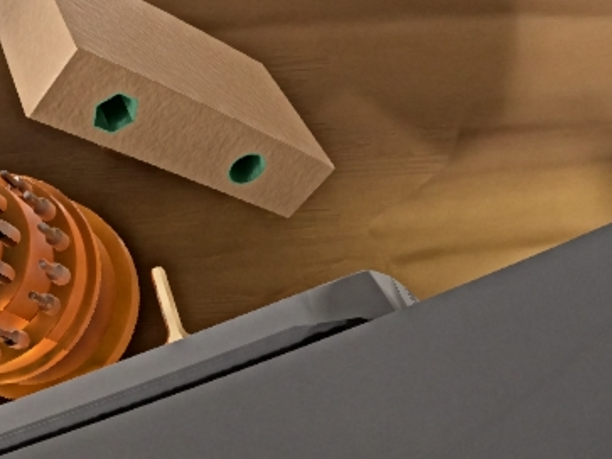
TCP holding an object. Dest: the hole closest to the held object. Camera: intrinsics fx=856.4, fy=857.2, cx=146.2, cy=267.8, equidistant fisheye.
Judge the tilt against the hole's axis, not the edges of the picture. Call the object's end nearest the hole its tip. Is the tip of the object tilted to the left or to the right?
The tip is tilted to the right.

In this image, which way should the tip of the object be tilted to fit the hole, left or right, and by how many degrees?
Left, 6.5 degrees

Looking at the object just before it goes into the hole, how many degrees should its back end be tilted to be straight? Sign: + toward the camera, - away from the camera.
+20.3°

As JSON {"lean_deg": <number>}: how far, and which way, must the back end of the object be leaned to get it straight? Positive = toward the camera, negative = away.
{"lean_deg": 20.3}

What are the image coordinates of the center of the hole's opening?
(115, 113)

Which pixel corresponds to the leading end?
(155, 267)

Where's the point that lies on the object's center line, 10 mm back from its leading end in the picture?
(176, 335)

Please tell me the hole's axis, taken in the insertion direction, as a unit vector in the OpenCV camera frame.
[-0.30, -0.72, 0.62]

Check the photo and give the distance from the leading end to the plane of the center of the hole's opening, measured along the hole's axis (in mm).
33.1 mm

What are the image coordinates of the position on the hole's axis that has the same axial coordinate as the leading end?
(182, 257)

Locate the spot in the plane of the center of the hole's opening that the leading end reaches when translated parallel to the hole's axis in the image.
(92, 121)
